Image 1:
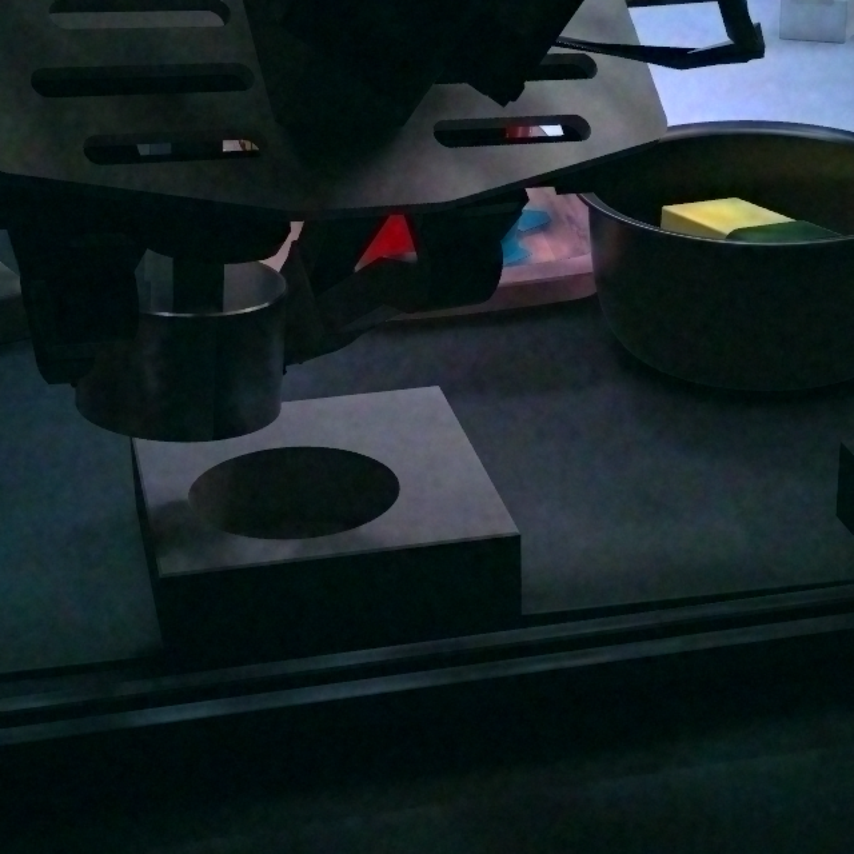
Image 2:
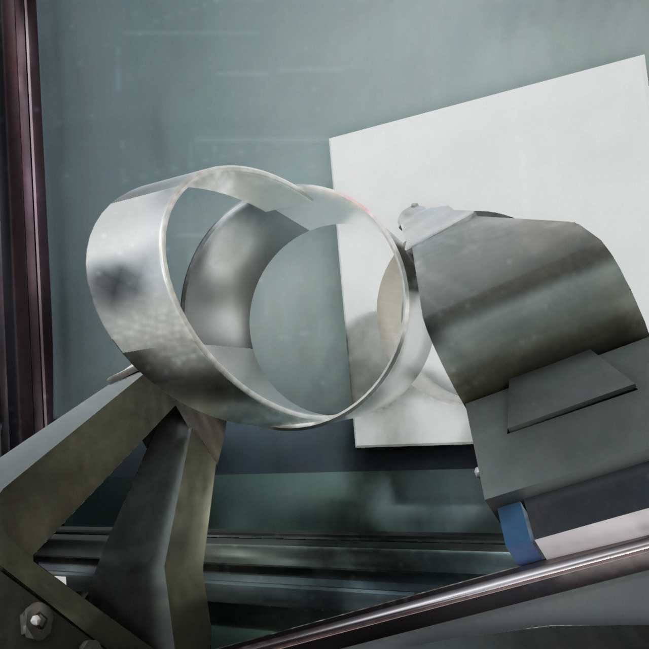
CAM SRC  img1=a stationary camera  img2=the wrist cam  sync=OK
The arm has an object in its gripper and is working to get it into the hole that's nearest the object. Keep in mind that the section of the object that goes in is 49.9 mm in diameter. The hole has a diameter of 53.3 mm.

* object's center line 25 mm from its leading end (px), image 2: [298, 309]
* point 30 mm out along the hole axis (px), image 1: [287, 381]
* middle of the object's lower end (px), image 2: [336, 318]
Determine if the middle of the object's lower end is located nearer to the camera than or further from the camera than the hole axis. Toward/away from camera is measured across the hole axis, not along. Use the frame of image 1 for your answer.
nearer
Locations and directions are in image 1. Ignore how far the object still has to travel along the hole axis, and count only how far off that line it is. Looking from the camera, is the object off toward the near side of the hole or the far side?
Near side
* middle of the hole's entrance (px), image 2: [468, 308]
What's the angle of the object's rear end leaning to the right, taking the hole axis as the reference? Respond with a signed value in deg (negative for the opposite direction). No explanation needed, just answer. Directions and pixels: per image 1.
+5.8
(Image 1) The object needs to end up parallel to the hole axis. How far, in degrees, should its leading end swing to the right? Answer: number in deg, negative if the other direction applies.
+5.8
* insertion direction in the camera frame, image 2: [0.43, 0.05, 0.90]
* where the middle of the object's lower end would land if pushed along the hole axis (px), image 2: [375, 324]
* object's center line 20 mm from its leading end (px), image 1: [181, 325]
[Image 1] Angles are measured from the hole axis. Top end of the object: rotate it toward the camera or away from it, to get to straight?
Toward
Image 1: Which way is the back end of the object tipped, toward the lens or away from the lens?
Away from the lens
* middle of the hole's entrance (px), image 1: [294, 490]
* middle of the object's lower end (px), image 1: [178, 402]
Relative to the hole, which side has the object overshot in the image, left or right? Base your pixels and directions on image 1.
Left
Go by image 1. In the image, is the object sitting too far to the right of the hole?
No
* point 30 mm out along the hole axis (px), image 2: [439, 299]
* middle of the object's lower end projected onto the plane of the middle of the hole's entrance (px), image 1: [187, 505]
